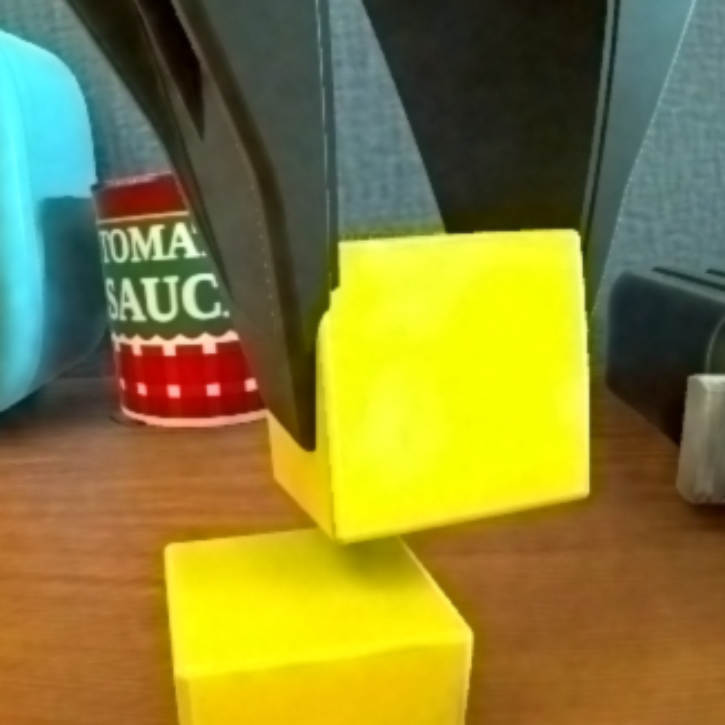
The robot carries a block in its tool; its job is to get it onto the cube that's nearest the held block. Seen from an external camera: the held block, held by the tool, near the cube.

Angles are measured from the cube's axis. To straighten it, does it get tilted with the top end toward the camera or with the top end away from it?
Top toward
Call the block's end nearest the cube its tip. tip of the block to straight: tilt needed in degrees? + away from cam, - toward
+5°
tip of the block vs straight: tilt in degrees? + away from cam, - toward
-5°
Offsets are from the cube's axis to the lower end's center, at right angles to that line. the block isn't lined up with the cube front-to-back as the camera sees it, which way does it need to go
forward, toward the camera
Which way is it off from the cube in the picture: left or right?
Right
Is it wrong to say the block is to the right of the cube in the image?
No
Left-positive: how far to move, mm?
13.6 mm
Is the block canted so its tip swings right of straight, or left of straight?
Right
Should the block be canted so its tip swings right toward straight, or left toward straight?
Left
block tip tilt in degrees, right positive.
3
